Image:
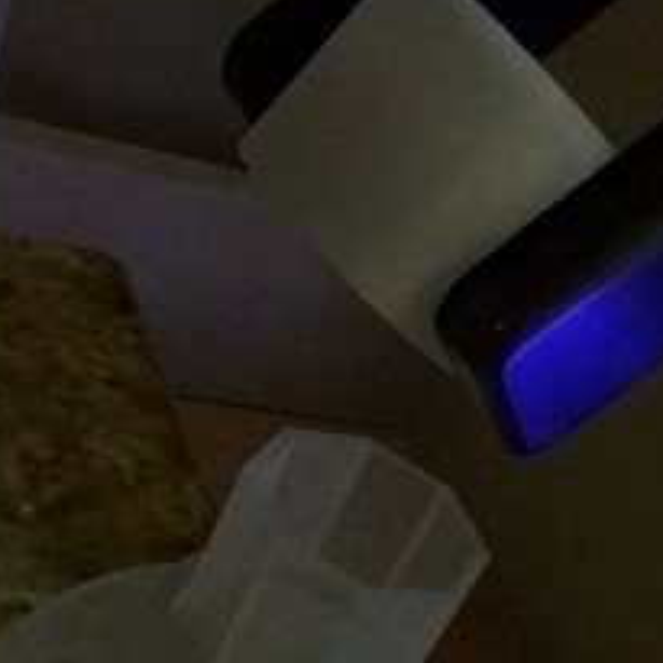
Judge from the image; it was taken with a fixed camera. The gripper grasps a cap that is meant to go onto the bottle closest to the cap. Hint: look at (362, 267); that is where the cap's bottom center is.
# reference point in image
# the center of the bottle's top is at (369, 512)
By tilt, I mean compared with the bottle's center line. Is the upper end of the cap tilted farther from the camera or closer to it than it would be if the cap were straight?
farther
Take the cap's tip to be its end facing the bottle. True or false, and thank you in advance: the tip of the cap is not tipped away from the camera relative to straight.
True
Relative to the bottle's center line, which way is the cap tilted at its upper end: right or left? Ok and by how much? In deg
17 degrees right
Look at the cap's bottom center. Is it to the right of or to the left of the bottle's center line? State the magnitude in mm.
10 mm left
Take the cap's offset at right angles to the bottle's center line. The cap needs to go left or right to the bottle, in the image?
Right
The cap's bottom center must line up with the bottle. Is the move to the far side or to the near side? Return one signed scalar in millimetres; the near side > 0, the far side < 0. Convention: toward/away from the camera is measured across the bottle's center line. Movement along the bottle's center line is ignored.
10
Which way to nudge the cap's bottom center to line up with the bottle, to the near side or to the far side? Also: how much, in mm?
10 mm to the near side
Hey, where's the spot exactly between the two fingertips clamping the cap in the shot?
(366, 269)
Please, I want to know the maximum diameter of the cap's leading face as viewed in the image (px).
345
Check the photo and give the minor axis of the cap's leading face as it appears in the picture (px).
40
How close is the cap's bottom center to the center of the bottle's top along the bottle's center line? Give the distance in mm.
14 mm
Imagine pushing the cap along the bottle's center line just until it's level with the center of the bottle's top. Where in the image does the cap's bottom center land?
(298, 404)
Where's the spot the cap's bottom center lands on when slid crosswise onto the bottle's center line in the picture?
(446, 376)
